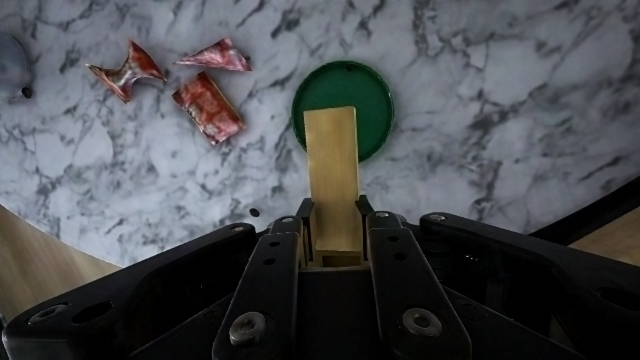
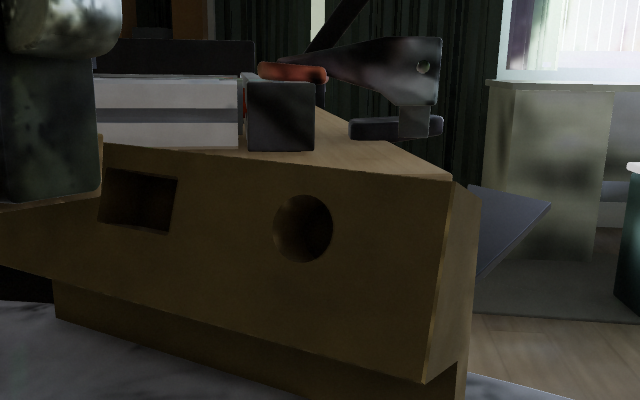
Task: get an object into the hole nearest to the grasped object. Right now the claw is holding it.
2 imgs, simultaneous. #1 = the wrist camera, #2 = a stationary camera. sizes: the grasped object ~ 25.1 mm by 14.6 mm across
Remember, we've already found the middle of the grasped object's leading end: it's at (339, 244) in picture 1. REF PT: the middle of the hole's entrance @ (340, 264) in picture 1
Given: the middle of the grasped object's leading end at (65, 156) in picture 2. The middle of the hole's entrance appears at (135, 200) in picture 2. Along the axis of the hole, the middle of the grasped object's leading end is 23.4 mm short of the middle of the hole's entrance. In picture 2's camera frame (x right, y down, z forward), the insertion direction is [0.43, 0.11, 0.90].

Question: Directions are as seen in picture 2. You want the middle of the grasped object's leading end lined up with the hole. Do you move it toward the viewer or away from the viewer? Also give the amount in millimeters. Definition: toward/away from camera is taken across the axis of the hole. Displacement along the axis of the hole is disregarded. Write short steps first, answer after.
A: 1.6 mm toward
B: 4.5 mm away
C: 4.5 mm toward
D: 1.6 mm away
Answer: Picture 2: leading end at (65, 156), hole at (135, 200)
Picture 1: leading end at (339, 244), hole at (340, 264)
Let g be the gap along the axis, d the offset away from picture 2's camera, and s the offset downward in picture 2
s ≈ -7.6 mm
In picture 2 it looks 17.4 mm out along the axis: 0.7 g + 0.71 d + 0.02 s = 17.4
In picture 1 it looks 0.6 mm across the axis (right is positive): 0.99 d + 0.13 s = 0.6
Solving: g = 23.4 mm, d = 1.6 mm
So: A
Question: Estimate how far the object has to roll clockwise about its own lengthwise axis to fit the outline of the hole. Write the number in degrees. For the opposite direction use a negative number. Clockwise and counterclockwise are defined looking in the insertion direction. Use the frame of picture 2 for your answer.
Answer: -5
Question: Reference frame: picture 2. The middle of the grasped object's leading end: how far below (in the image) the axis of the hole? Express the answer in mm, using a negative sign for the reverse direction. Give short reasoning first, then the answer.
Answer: Leading end at (65, 156), hole at (135, 200)
Gap along the axis ≈ 23.4 mm
Pushed straight in, it lands at (136, 172)
Its miss has a component of 27.8 px toward the top of the picture
Scale that way ≈ 3.66 px/mm
Offset = 27.8 / 3.66 = 7.6 mm
So: -7.6
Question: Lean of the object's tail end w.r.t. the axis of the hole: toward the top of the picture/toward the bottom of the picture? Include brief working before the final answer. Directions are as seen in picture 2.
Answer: Leading end at (65, 156)
10 mm back along its center line: (26, 159)
If it were straight, that would be at (26, 147)
The difference has a component of 11.1 px toward the bottom of the picture
At about 4.54 px/mm, that's 11.1 / 4.54 = 2.4 mm
Its tail end leans asin(2.4 / 10) = 14° that way, so its leading end points toward the top of the picture
So: down
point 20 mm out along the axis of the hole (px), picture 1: (338, 240)
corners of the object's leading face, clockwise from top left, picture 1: (321, 238), (362, 239), (360, 251), (315, 250)
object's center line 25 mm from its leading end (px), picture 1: (336, 203)
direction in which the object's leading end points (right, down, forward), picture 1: [0.08, 0.98, 0.19]
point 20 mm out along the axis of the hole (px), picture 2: (75, 190)
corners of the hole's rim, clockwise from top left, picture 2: (106, 166), (178, 176), (167, 236), (96, 221)
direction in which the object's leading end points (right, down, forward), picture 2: [0.44, -0.13, 0.89]
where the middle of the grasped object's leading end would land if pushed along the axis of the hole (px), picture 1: (341, 273)
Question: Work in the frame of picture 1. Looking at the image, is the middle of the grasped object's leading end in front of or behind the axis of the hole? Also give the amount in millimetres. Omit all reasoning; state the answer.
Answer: 7.7 mm in front
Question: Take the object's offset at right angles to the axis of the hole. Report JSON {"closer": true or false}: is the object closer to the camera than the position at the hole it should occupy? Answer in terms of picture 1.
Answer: {"closer": true}
